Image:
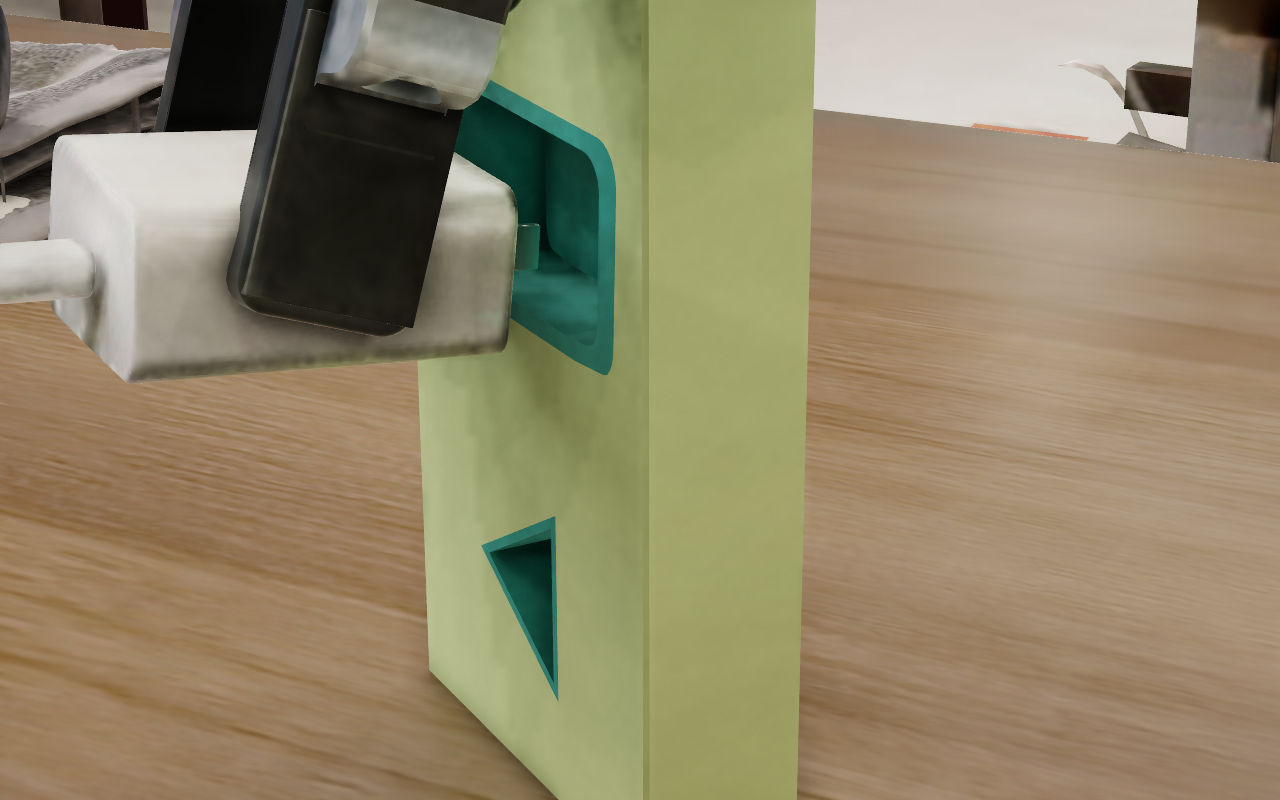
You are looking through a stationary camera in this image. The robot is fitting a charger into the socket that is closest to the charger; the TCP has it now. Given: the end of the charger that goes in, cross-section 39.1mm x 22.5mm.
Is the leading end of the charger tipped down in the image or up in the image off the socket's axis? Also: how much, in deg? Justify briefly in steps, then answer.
Leading end at (518,234)
50 mm back along its center line: (141,254)
If it were straight, that would be at (147,293)
The difference has a component of 39.4 px up in the image
At about 8.27 px/mm, that's 39.4 / 8.27 = 4.8 mm
Its tail end leans asin(4.8 / 50) = 6° that way, so its leading end points down in the image
Answer: Down, 6°
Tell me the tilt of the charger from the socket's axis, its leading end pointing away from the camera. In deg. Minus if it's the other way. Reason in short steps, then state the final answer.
If it were straight, the charger would be seen about 66° from end-on
It's seen about 66° from end-on
Its tail end leans 66 - 66 = 0°
Answer: 0
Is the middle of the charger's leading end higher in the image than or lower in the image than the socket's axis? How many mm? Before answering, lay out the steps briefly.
Leading end at (518,234), socket at (522,214)
Gap along the axis ≈ 0.9 mm
Pushed straight in, it lands at (524,233)
Its miss has a component of 18.8 px down in the image
Scale that way ≈ 7.67 px/mm
Offset = 18.8 / 7.67 = 2.5 mm
Answer: Lower, 2.5 mm
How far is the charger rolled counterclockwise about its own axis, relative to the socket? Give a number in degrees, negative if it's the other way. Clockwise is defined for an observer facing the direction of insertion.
+1
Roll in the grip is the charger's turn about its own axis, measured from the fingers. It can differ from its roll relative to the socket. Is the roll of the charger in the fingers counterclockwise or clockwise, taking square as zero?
Clockwise
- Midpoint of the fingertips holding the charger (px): (254,300)
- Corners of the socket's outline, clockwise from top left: (451,79), (597,152), (599,357), (457,265)
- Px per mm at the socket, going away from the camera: 3.2
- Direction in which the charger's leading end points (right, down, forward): [0.89, -0.08, 0.44]
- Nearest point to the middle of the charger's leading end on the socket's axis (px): (516,215)
